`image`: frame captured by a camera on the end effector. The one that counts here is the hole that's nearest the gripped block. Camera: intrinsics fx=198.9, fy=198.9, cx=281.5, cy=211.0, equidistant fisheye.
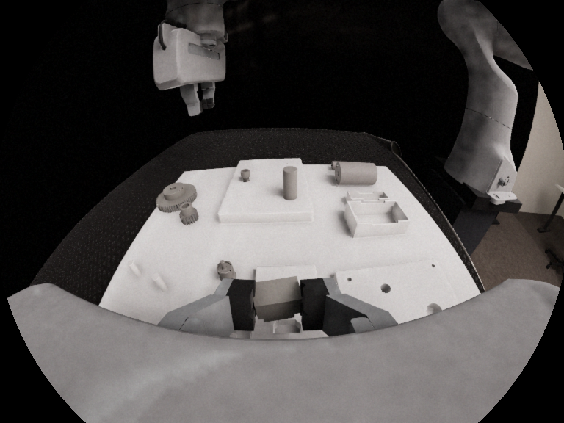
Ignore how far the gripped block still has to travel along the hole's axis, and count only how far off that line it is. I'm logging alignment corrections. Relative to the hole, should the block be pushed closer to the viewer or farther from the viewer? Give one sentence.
It should be pushed farther from the viewer.
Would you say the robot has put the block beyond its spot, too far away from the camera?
No
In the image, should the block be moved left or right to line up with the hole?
Right
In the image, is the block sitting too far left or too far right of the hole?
Left
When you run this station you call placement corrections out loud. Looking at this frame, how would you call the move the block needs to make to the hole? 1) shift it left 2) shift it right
2
